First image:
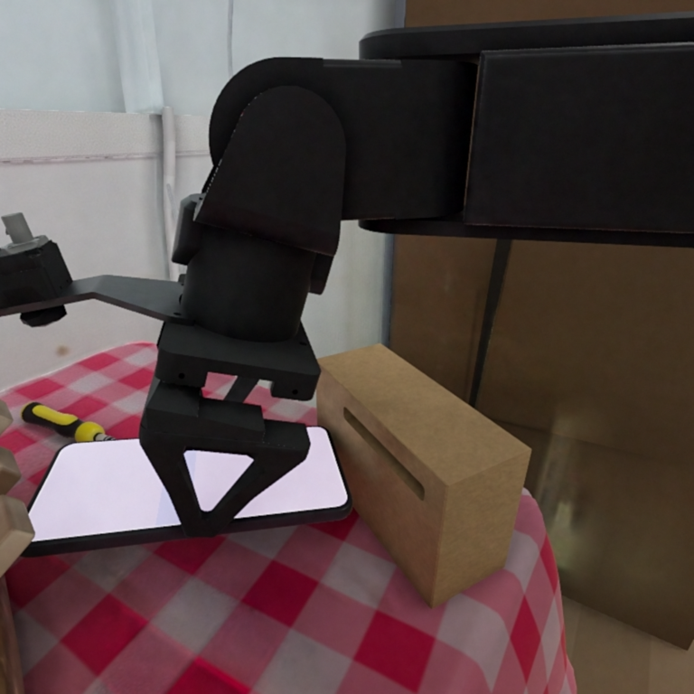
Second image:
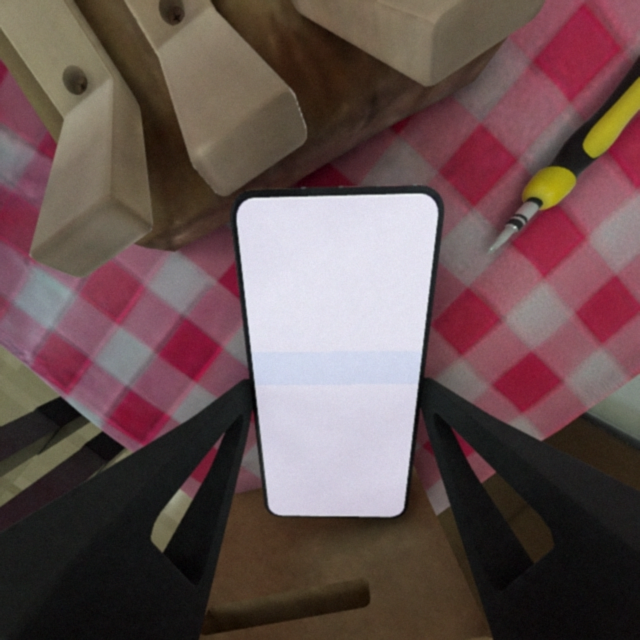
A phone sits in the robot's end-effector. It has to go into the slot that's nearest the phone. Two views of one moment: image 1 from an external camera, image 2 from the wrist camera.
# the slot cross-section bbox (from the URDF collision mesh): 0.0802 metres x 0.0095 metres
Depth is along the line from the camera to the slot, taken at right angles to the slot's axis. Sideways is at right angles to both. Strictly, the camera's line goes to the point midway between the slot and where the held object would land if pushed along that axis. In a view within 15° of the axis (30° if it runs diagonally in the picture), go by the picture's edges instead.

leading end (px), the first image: (340, 466)
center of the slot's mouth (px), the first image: (378, 448)
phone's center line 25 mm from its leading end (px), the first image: (300, 469)
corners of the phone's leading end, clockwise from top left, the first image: (329, 427), (355, 502), (353, 512), (329, 437)
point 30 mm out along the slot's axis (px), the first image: (329, 465)
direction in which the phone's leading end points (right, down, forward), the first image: [0.97, -0.02, 0.25]
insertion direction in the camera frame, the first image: [0.87, -0.21, 0.44]
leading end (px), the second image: (335, 512)
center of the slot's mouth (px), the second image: (284, 606)
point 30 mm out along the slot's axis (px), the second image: (262, 557)
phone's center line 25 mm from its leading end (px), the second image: (335, 478)
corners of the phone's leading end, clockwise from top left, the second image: (275, 504), (395, 505), (399, 520), (273, 518)
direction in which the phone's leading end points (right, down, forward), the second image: [0.02, 0.96, 0.28]
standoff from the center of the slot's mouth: 9 mm
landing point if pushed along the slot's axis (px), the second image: (339, 523)
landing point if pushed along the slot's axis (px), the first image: (352, 461)
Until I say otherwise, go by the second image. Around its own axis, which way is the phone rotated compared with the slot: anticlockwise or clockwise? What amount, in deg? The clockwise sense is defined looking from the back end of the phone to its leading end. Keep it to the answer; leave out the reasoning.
1 degree clockwise
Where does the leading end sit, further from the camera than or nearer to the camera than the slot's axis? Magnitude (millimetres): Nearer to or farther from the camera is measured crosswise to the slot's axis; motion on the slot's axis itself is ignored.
14 mm further
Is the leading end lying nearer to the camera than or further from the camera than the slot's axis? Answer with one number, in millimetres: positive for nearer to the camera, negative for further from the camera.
-14
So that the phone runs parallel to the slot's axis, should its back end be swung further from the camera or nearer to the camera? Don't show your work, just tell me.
further
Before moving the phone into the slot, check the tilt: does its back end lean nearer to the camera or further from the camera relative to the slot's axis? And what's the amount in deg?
11 degrees nearer
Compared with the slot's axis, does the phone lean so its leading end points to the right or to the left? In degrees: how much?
12 degrees left
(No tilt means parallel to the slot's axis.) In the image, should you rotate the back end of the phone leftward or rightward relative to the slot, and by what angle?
Leftward, 12°
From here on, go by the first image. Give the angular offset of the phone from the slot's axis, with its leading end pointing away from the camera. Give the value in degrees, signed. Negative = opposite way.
-8
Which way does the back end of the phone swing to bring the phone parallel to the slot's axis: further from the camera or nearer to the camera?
nearer
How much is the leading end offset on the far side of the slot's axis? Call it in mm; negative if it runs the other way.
+41
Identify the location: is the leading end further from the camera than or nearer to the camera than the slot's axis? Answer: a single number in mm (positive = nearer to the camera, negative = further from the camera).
-41
